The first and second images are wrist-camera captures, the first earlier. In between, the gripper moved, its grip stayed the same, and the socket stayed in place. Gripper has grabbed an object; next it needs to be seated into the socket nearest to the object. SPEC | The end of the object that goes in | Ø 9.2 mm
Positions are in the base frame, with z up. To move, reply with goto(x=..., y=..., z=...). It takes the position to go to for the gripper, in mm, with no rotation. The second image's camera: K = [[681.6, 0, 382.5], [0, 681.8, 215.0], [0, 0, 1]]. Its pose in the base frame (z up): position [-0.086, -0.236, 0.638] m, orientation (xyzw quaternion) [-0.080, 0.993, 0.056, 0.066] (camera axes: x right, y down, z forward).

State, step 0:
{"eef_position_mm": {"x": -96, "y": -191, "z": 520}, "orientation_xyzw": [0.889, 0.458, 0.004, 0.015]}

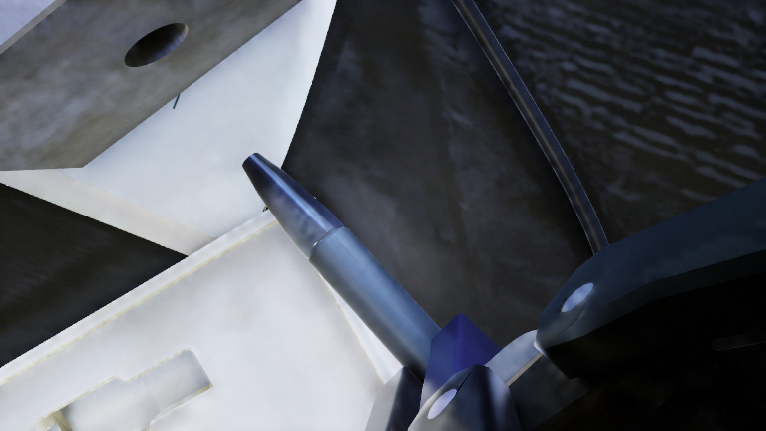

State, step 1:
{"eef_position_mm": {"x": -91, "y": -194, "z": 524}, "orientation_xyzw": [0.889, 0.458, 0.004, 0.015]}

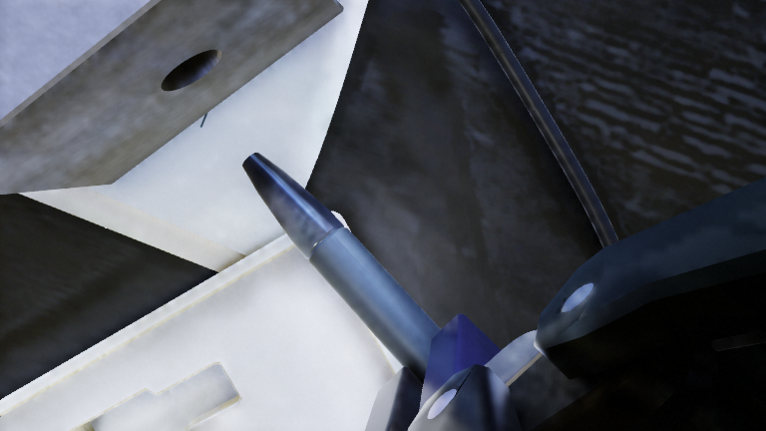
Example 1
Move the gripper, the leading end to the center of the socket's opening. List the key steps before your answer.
Now at {"x": -91, "y": -194, "z": 524}
Move by {"x": 12, "y": -14, "z": 2}
x: -91 + 12 = -79
y: -194 - 14 = -208
z: 524 + 2 = 526
=> goto(x=-79, y=-208, z=526)
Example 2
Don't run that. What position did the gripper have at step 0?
{"x": -96, "y": -191, "z": 520}
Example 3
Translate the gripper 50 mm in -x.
goto(x=-141, y=-194, z=524)
